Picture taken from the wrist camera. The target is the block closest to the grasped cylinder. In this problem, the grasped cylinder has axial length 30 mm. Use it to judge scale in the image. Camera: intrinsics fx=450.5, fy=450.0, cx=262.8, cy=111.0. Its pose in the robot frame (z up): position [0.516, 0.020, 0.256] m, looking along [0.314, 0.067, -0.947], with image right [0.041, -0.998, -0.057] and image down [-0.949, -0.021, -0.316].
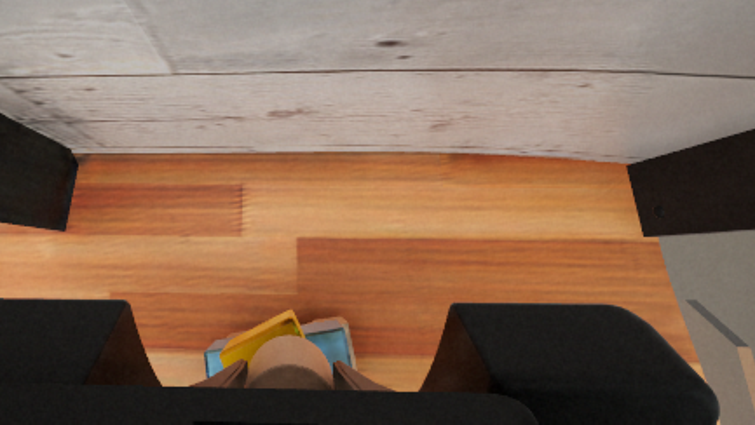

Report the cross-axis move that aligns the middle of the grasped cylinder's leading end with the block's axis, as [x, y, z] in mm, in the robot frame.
[-0.1, 5.9, 0.0]
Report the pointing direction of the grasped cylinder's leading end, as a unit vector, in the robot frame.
[0.11, 0.00, -0.99]
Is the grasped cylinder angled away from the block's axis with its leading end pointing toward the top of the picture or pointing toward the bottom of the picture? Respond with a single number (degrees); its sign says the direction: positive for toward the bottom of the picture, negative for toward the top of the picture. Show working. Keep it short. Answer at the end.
Leading end at (289, 380)
10 mm back along its center line: (289, 392)
If it were straight, that would be at (289, 388)
The difference has a component of 4.1 px toward the bottom of the picture
At about 3.58 px/mm, that's 4.1 / 3.58 = 1.1 mm
Its rear end leans asin(1.1 / 10) = 6° that way, so its leading end points toward the top of the picture
Final answer: -6
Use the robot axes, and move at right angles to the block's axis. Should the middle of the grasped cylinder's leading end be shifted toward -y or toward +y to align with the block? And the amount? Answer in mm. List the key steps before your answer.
Move to the right ≈ -5.9 mm, along [0.04, -1.00, 0.00]
Move toward the bottom of the picture ≈ -0.1 mm, along [-1.00, -0.04, 0.00]
y: -5.9 × -1.0 + -0.1 × -0.04 = 5.9 mm
Final answer: +y, 5.9 mm
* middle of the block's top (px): (272, 376)
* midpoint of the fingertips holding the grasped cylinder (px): (286, 371)
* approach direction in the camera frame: [0.06, 0.32, 0.95]
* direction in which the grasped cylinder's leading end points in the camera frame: [0.06, 0.20, 0.98]
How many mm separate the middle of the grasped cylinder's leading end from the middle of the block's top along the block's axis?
Hard to tell from nearly end-on: roughly 0 to 8 mm. A side view would settle it.
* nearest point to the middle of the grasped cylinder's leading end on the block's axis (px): (272, 379)
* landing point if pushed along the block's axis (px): (289, 377)
